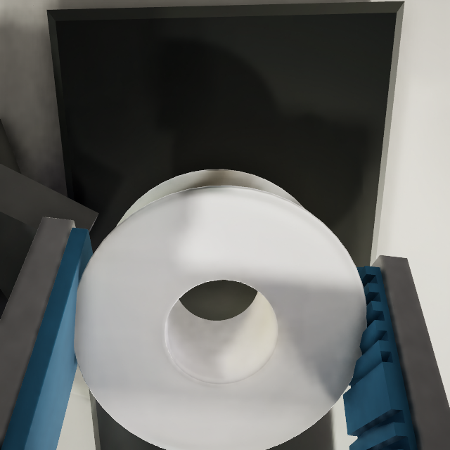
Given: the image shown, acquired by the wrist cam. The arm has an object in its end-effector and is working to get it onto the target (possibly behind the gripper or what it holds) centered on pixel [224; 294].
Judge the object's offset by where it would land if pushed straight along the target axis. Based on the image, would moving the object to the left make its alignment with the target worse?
Yes

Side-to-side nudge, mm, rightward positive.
2.0 mm

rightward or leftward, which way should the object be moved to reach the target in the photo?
rightward

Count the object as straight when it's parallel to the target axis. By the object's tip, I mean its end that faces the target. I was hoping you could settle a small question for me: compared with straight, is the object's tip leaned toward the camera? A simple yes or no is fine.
No

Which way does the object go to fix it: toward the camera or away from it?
Away from the camera, 20.5 mm.

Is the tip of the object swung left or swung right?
It's swung left.

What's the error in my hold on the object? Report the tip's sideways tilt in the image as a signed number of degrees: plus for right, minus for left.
-2°
